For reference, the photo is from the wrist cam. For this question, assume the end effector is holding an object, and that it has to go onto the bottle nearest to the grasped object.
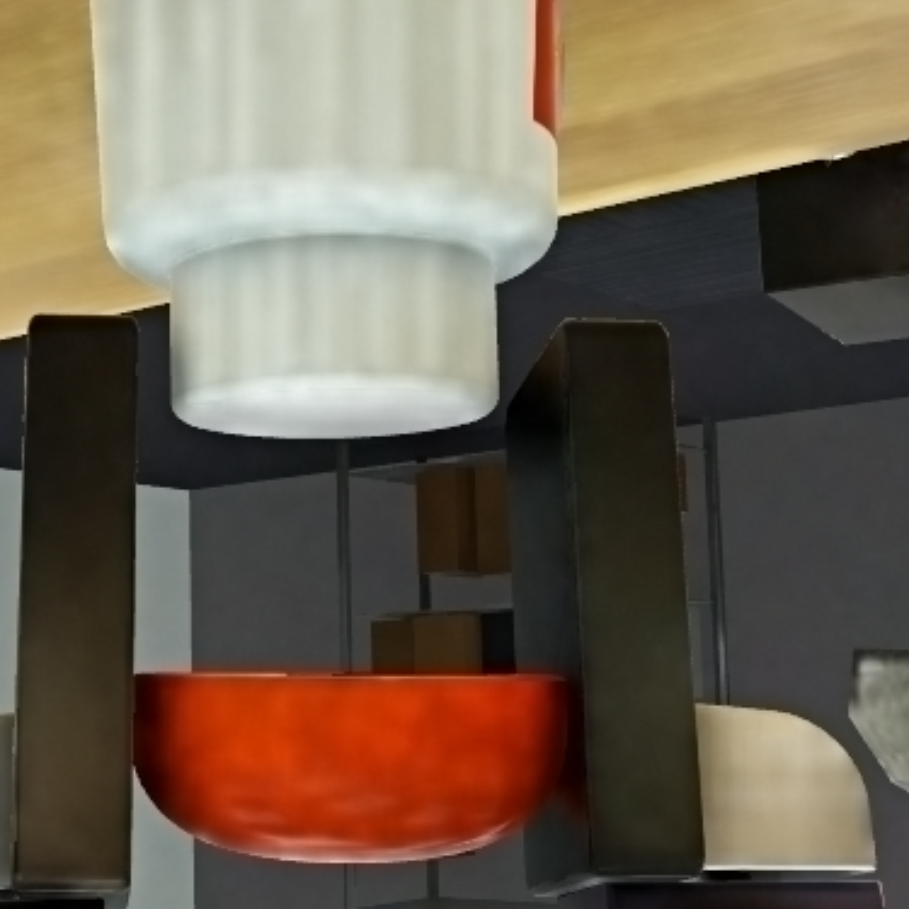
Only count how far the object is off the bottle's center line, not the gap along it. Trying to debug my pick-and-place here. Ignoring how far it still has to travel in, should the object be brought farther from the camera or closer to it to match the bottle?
Closer
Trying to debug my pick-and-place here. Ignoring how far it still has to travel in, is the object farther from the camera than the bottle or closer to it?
Farther
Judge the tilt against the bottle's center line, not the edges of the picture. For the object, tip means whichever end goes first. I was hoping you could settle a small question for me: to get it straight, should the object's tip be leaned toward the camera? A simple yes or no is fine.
No
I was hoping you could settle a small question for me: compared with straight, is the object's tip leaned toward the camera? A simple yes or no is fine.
Yes
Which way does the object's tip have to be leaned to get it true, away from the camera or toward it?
Away
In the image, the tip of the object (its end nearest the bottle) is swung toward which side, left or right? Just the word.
right
